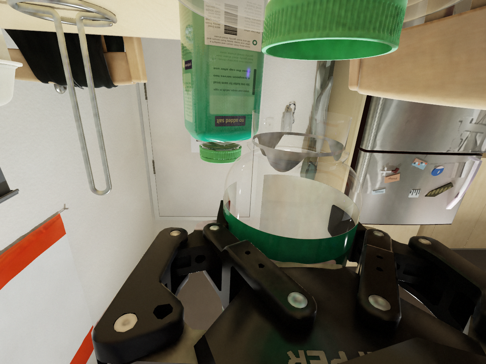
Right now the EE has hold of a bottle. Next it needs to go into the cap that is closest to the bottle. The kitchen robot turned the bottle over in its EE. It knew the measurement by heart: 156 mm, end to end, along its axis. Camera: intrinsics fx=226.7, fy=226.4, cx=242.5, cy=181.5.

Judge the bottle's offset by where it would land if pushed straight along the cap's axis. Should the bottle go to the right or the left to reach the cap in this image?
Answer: The right
